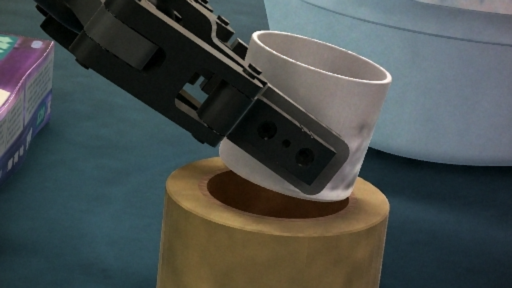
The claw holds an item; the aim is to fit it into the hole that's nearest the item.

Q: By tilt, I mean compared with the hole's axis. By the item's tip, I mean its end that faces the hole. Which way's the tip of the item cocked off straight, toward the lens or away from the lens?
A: Toward
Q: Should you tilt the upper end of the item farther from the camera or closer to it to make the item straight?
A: closer
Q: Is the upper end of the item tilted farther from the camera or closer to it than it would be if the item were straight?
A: farther
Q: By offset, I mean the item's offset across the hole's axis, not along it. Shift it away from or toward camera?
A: Away
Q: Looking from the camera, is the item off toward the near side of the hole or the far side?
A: Near side
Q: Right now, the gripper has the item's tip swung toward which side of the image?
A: Left
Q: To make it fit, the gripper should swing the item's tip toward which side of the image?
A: Right
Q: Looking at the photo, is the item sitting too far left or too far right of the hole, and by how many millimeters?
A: Too far right, 1 mm
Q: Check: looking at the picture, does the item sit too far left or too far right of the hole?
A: Too far right
